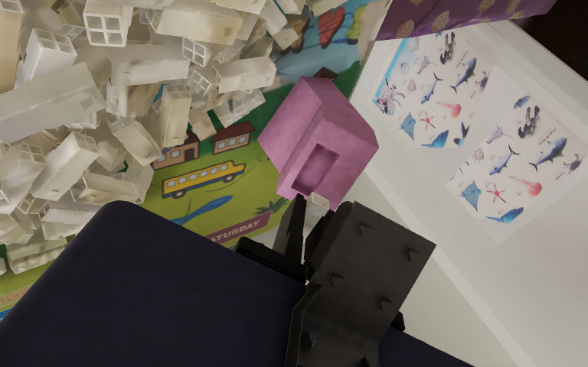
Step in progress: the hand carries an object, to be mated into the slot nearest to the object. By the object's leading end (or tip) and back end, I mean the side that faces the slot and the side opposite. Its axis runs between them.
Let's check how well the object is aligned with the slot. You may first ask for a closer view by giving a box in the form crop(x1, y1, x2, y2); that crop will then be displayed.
crop(220, 110, 380, 270)
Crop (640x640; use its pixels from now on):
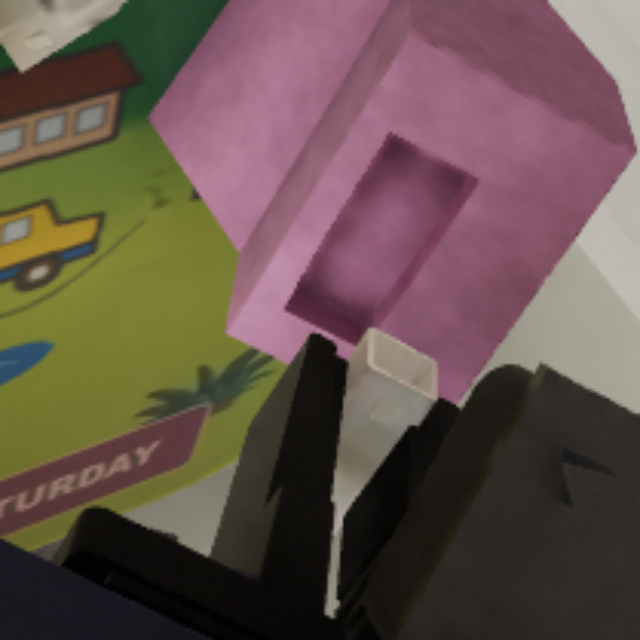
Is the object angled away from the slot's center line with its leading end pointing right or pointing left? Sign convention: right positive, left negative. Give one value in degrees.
0.7
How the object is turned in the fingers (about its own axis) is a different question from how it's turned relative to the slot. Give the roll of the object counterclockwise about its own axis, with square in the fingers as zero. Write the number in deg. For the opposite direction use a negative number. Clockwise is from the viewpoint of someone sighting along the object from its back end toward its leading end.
0.2
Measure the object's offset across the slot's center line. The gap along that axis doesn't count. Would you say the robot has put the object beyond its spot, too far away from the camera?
Yes
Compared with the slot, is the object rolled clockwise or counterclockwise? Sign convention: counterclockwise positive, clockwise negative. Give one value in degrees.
-0.7
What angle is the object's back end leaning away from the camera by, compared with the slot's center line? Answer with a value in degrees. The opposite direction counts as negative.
-0.8
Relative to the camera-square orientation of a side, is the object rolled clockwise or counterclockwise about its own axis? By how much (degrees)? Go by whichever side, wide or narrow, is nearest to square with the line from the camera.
Clockwise, 26.6 degrees
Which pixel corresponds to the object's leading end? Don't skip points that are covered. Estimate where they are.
(350, 419)
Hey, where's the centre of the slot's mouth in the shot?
(377, 245)
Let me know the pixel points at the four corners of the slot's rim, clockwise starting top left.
(389, 132), (480, 179), (366, 351), (279, 308)
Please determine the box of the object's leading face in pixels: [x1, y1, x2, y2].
[267, 325, 436, 508]
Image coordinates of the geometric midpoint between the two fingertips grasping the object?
(355, 417)
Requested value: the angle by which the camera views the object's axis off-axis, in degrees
32.5 degrees
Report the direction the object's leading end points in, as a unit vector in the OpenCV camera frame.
[0.07, -0.47, 0.88]
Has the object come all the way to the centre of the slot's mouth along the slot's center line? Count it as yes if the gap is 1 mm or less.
No
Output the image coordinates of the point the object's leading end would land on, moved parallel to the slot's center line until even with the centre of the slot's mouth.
(354, 336)
